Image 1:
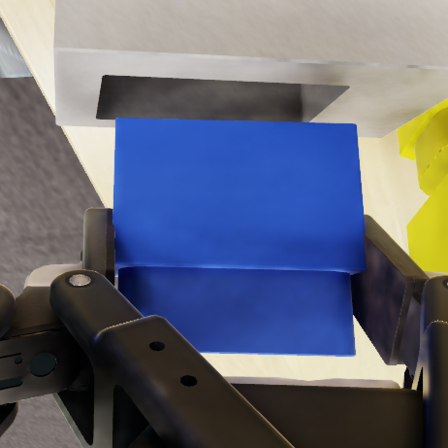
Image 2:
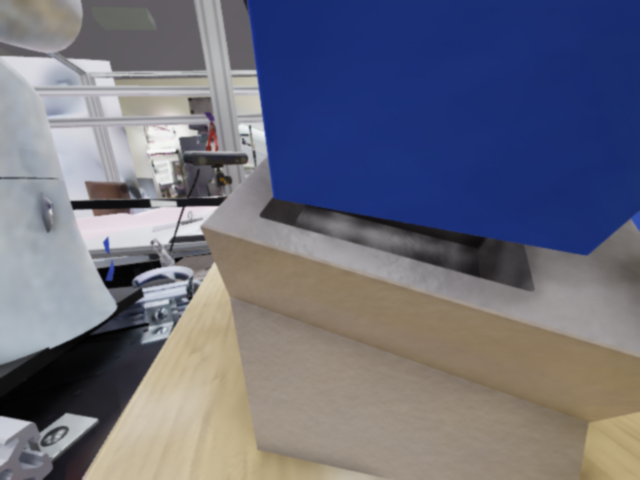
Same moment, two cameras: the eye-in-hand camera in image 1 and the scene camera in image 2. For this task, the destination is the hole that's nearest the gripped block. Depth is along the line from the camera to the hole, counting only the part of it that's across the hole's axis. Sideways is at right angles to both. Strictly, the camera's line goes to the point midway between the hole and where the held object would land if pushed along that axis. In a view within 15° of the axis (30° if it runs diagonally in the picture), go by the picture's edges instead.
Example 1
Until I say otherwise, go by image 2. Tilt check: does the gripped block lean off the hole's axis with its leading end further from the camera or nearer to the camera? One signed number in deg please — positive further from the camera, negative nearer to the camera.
-1
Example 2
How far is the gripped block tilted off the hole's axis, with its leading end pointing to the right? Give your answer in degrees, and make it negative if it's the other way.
1
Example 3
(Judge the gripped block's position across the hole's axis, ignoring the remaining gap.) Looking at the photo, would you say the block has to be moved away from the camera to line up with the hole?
Yes
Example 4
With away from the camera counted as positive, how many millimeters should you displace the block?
1.3 mm
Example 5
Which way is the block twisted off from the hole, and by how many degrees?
Counterclockwise, 5°
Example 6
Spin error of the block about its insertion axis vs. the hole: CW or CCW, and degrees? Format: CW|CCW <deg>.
CCW 5
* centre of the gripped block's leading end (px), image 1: [226, 139]
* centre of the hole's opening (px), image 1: [213, 103]
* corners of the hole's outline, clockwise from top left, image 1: [102, 74], [351, 86], [303, 127], [95, 119]
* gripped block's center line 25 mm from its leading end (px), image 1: [228, 226]
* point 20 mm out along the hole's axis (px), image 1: [215, 171]
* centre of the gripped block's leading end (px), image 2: [416, 183]
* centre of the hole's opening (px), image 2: [392, 207]
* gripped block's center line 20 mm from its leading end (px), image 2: [446, 94]
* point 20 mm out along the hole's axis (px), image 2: [413, 138]
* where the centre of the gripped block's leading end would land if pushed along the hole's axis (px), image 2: [405, 213]
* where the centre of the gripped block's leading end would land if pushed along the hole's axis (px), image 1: [225, 106]
